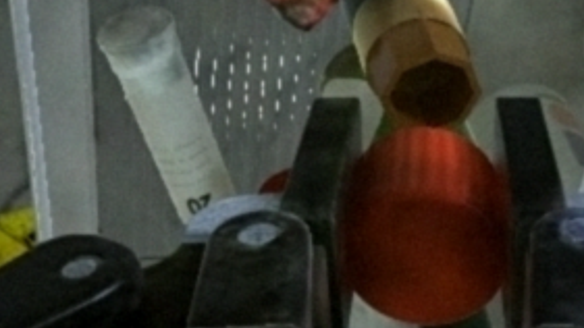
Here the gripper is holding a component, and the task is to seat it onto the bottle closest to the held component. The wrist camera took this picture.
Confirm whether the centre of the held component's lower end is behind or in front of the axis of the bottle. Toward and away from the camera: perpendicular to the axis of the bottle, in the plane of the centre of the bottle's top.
in front
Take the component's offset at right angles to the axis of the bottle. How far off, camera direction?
4 mm too close to the camera.
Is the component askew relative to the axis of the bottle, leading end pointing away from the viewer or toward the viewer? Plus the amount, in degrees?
away, 13.0 degrees
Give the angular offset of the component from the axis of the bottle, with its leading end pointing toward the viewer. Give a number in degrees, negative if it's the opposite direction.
-13.0
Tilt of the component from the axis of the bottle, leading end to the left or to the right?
right
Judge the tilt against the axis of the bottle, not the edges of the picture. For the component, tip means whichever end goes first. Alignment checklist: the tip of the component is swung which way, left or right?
right
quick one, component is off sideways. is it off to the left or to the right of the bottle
to the left
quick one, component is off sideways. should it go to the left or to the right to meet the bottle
to the right
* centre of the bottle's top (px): (431, 96)
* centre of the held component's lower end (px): (425, 190)
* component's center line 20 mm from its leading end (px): (426, 268)
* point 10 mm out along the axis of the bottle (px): (443, 129)
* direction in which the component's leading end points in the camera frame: [-0.02, -0.45, 0.89]
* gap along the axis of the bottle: 28 mm
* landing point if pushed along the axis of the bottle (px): (392, 89)
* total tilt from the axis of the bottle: 15.6 degrees
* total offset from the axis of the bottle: 7 mm
